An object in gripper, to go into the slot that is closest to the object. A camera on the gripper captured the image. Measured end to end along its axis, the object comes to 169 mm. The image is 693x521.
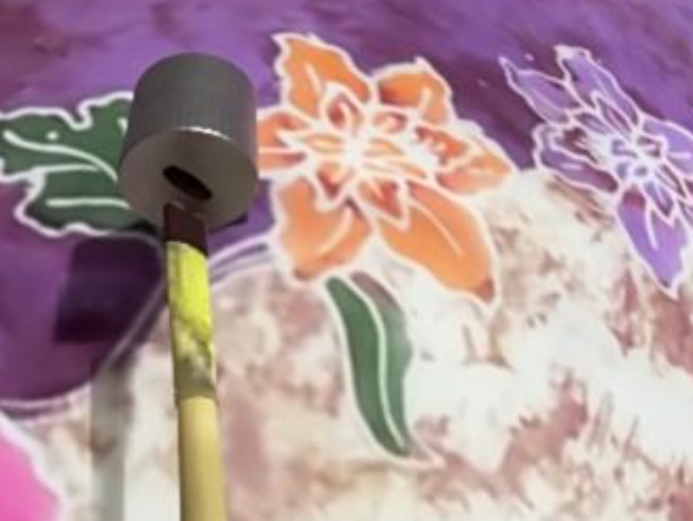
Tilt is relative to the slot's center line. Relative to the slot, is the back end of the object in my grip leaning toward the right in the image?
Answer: Yes
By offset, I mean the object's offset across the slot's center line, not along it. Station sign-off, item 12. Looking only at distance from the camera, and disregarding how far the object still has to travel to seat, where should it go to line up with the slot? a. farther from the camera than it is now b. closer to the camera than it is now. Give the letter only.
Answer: b
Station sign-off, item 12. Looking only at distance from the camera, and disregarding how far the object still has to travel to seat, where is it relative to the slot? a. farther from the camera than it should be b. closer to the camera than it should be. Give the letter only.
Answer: a
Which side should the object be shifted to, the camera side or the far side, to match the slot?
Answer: The camera side, 6.0 mm.
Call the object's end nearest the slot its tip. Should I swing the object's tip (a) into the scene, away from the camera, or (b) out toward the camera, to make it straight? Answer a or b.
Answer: a
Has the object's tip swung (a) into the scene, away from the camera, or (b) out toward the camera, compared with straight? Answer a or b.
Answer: b
